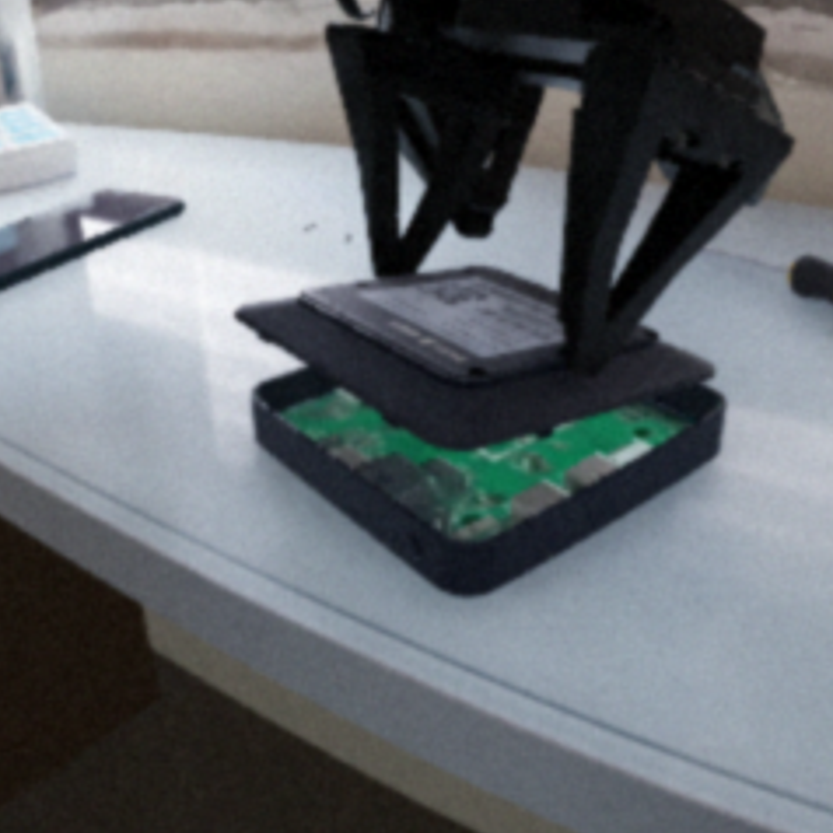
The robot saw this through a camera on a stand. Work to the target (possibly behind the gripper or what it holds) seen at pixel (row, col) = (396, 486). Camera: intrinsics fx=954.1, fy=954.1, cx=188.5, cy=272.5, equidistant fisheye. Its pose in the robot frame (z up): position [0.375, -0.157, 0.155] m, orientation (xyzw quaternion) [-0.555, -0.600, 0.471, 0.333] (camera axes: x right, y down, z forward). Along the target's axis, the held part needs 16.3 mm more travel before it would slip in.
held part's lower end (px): (472, 352)
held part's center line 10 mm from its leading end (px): (476, 319)
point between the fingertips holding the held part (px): (475, 317)
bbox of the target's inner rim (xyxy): [243, 298, 734, 551]
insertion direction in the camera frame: [0.12, 0.93, 0.33]
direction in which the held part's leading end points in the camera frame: [-0.02, 0.96, 0.28]
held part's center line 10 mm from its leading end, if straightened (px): (472, 320)
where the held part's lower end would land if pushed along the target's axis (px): (472, 401)
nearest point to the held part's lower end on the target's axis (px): (486, 347)
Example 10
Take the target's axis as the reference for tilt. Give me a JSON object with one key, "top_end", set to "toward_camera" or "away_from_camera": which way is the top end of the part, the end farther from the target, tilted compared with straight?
{"top_end": "away_from_camera"}
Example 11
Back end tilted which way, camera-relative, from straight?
Away from the camera.
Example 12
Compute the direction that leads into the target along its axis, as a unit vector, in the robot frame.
[0.00, 0.00, -1.00]
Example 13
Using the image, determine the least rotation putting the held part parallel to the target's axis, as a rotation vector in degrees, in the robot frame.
[7, 5, 0]
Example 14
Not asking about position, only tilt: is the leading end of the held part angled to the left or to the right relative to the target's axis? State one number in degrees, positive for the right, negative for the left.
-7
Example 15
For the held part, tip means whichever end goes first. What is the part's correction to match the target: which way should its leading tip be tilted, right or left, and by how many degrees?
Right, 7 degrees
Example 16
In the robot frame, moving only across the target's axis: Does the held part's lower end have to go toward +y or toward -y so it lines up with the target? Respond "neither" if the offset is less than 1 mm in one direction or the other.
+y
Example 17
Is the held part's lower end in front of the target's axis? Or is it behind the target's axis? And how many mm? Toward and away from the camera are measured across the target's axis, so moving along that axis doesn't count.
in front, 3.3 mm
